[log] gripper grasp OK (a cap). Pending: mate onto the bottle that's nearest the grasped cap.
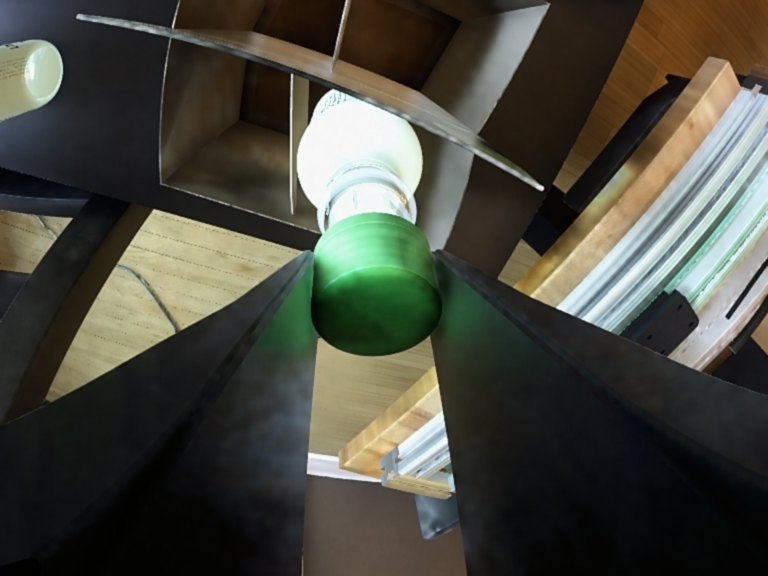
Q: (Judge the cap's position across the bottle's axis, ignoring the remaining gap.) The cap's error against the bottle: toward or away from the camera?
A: Away
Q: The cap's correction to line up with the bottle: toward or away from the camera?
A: Toward
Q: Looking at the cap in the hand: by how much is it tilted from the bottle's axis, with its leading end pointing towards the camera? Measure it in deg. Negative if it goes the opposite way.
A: +8.6
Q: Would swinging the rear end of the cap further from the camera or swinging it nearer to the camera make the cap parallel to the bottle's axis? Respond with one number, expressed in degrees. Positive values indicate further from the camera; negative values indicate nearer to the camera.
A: -8.6
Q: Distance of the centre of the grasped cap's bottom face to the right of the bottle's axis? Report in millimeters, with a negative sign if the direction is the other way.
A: -0.3
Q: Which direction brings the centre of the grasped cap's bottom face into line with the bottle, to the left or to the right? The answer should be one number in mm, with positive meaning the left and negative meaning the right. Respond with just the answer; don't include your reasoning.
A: -0.3
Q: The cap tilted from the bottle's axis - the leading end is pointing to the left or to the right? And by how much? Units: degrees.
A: right, 1.9°
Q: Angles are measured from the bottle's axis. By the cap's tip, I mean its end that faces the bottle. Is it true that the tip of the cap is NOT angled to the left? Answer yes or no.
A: yes
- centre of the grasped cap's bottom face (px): (372, 261)
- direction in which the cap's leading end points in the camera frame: [-0.08, -0.68, 0.73]
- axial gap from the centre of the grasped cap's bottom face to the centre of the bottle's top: 4.8 mm
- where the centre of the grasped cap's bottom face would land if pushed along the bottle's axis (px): (371, 251)
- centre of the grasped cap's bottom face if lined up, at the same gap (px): (373, 258)
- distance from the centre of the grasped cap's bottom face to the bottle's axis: 0.8 mm
